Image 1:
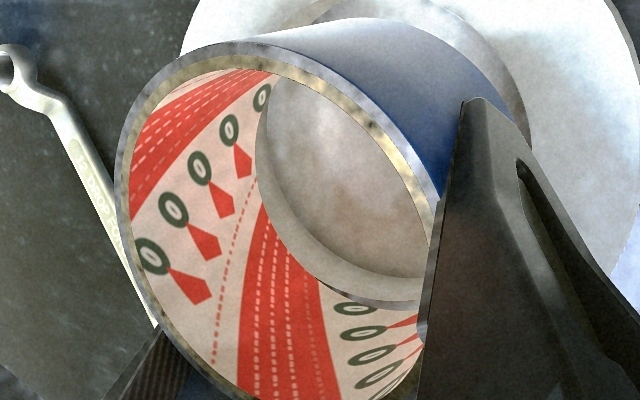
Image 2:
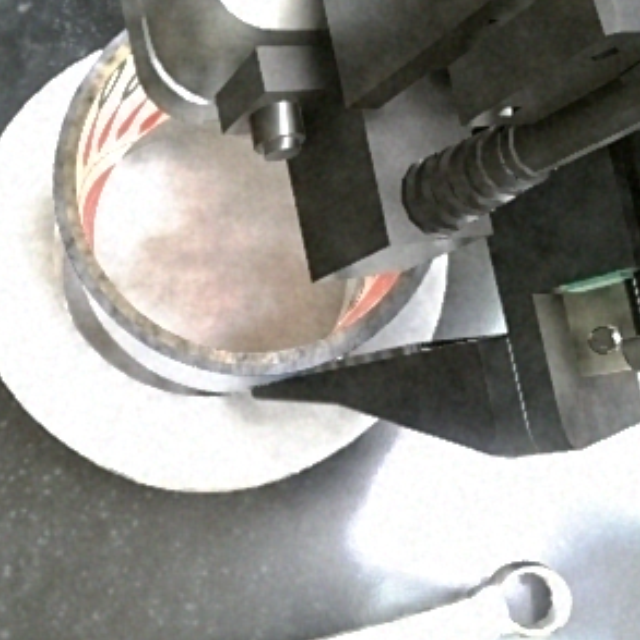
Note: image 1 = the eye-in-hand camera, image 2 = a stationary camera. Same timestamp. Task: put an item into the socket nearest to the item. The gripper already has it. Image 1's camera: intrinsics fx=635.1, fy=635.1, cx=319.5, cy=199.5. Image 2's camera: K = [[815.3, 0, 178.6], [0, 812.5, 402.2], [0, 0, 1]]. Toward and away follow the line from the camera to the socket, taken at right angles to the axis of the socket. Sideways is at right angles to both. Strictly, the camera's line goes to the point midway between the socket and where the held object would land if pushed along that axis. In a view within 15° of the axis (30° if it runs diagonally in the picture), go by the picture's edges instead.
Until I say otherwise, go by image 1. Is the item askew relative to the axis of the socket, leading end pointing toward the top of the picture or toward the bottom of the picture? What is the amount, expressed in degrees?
1 degree up

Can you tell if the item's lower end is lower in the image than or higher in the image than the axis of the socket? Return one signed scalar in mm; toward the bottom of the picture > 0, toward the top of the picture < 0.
+6

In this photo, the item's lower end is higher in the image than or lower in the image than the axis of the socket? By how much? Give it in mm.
6 mm lower

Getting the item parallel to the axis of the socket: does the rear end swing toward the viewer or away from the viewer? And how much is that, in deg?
6 degrees toward

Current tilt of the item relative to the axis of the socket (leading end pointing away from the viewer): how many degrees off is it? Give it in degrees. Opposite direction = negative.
-6

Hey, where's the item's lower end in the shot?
(368, 182)

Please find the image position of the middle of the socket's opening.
(368, 154)

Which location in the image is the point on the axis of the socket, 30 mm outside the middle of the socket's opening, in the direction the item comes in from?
(317, 181)

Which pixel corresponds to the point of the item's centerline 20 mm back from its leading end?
(330, 207)

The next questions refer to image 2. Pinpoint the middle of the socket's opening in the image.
(206, 245)

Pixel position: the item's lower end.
(231, 238)

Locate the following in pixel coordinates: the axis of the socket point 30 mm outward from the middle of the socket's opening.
(209, 202)

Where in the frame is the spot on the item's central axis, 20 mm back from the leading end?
(238, 216)

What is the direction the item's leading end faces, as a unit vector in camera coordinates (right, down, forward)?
[-0.03, 0.06, 1.00]

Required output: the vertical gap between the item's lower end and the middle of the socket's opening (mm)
5

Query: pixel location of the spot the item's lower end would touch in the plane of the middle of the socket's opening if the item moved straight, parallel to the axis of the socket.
(230, 245)

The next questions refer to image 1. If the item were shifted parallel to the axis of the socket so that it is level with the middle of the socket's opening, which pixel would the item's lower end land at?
(376, 177)

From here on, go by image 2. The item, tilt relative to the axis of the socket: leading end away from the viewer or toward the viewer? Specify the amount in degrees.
5 degrees away
